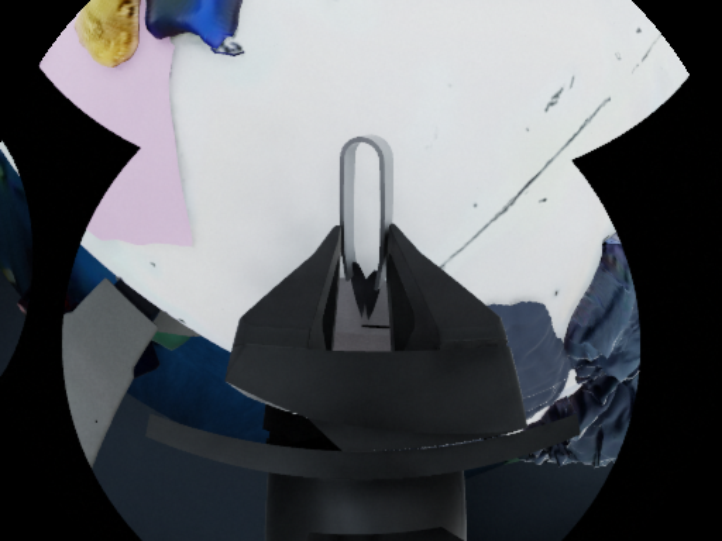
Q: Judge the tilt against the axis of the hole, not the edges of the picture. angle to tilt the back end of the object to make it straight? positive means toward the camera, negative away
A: -3.3°

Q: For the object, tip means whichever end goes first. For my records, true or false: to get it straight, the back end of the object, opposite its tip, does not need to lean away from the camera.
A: False

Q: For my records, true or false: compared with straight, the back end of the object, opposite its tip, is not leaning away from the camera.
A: True

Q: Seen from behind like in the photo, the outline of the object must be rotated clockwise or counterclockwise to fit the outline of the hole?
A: counterclockwise

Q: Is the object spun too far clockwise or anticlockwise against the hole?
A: clockwise

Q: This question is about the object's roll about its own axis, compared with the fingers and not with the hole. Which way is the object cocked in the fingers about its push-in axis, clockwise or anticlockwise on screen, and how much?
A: clockwise, 33.2°

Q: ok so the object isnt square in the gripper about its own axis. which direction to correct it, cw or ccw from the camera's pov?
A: ccw

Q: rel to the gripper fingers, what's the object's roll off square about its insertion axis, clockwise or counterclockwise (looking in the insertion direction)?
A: clockwise

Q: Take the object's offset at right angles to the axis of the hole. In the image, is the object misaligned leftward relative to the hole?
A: Yes

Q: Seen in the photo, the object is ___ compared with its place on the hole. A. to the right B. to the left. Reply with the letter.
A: B
